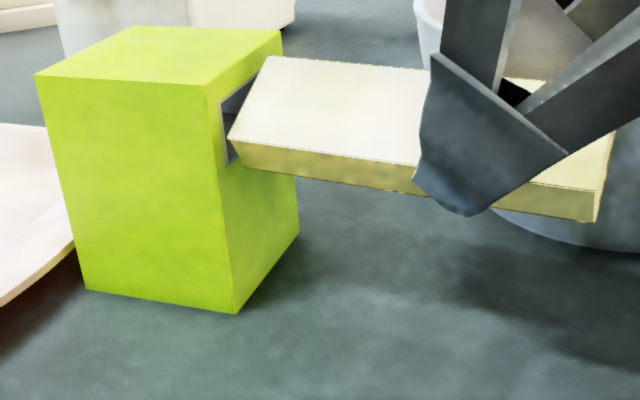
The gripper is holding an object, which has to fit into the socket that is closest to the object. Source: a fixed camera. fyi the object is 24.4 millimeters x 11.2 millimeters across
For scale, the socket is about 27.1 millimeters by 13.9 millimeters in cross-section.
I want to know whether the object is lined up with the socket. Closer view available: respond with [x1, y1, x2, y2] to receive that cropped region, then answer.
[90, 0, 400, 310]
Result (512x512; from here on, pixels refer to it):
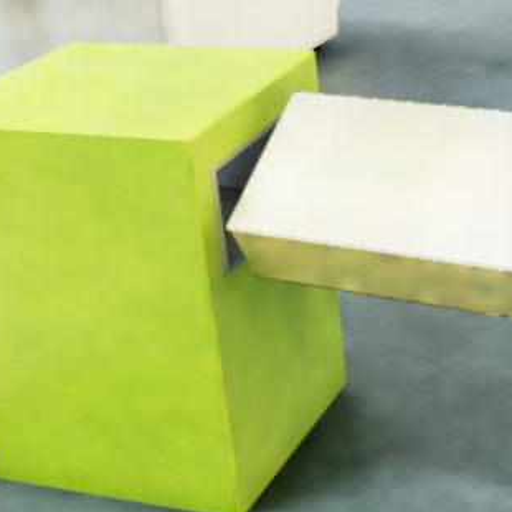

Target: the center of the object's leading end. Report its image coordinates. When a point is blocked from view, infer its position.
(273, 183)

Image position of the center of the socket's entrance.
(265, 183)

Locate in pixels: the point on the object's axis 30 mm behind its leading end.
(476, 208)

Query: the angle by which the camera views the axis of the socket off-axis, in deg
64°

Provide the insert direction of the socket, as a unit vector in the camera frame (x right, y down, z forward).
[-0.93, -0.10, 0.34]

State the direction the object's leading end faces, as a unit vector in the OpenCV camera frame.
[-0.90, -0.16, 0.40]

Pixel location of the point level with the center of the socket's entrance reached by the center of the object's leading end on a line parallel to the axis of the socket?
(251, 181)

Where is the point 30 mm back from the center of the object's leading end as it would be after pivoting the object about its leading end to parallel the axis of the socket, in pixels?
(481, 198)

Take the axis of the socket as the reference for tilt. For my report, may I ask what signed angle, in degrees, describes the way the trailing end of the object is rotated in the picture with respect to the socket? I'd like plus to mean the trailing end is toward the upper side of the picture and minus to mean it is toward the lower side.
-3°

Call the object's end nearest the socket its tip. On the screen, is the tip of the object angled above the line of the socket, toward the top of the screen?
Yes

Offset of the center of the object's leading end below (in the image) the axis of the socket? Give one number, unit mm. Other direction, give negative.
-0.2

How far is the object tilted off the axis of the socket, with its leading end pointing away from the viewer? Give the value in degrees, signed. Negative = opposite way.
+4

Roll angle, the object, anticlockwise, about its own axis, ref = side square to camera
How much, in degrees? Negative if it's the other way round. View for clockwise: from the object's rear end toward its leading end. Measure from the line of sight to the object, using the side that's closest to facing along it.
-36

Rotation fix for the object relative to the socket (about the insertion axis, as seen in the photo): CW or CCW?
CW

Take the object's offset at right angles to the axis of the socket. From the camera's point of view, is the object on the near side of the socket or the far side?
The near side.
